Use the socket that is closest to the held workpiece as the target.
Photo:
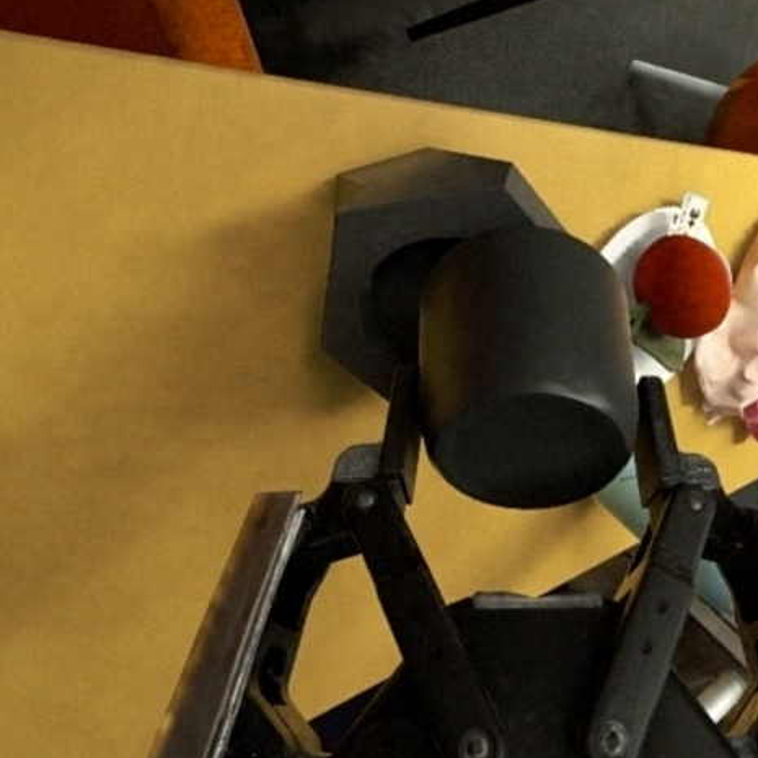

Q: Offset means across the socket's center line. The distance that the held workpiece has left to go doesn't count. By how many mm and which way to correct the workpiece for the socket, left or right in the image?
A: 25 mm left
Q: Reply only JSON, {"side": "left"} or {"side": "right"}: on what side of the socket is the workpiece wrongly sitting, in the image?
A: {"side": "right"}
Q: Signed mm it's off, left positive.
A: -25 mm
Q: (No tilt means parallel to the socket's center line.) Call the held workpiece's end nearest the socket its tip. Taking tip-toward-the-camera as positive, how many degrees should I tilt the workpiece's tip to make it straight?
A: -6 degrees
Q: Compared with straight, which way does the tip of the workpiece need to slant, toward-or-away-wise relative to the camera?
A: Away from the camera
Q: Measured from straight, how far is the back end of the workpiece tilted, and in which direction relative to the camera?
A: 6°, away from the camera
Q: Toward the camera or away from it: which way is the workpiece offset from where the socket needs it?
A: Toward
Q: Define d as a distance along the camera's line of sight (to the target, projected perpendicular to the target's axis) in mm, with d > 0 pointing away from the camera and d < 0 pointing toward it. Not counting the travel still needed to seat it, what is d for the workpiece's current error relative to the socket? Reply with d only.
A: -17
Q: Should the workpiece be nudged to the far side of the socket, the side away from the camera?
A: Yes
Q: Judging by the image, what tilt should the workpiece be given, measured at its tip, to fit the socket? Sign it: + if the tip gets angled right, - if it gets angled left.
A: 5°
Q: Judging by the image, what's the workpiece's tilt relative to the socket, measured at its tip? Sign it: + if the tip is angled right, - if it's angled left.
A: -5°
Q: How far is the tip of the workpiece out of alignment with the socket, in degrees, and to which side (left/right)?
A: 5 degrees, left
